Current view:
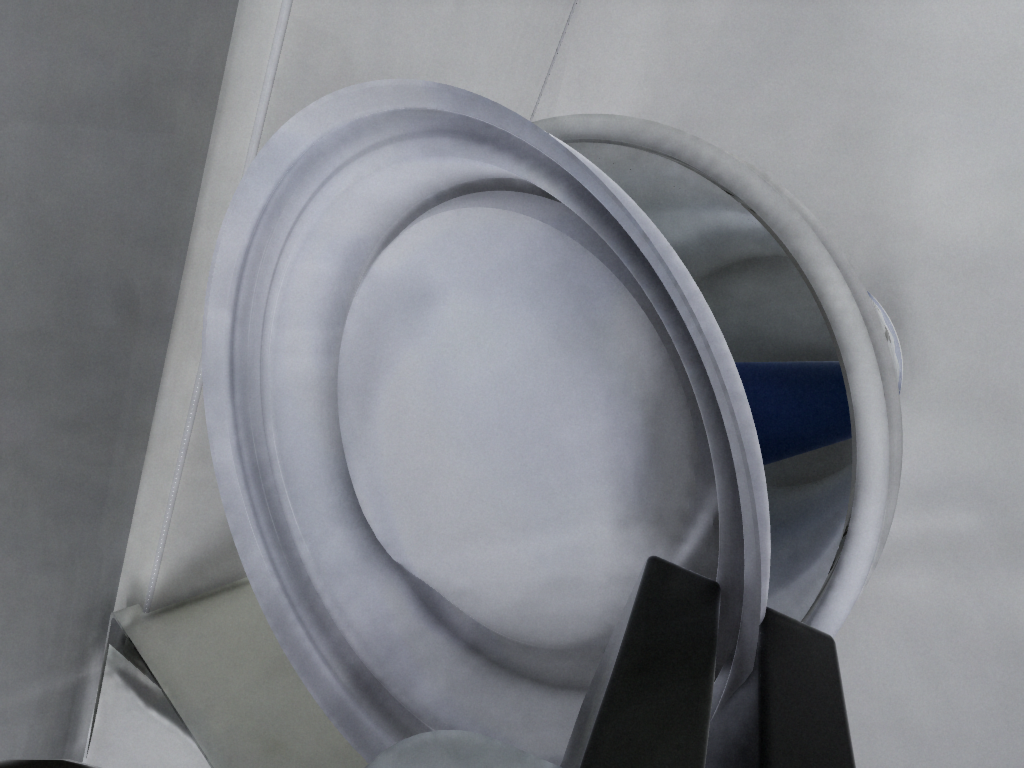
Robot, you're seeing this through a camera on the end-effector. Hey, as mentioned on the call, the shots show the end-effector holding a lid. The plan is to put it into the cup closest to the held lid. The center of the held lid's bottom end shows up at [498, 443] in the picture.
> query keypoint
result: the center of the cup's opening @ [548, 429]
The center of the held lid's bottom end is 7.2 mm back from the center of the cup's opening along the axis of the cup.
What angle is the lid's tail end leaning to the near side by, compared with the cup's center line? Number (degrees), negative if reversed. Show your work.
If it were straight, the lid would be seen about 40° from end-on
It's seen about 45° from end-on
Its tail end leans 45 - 40 = 5° to the far side, so its leading end points to the near side
Final answer: -5
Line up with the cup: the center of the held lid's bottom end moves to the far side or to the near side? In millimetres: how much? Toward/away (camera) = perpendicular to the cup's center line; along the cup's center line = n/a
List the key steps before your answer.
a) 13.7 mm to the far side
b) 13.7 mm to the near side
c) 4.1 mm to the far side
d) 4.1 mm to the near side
Leading end at [498, 443], cup at [548, 429]
Gap along the axis ≈ 7.2 mm
Pushed straight in, it lands at [527, 436]
Its miss has a component of 21.9 px to the far side
Scale that way ≈ 5.37 px/mm
Offset = 21.9 / 5.37 = 4.1 mm
Final answer: d
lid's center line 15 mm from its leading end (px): [420, 473]
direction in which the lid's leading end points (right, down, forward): [0.64, -0.19, 0.74]
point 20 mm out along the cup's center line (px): [459, 452]
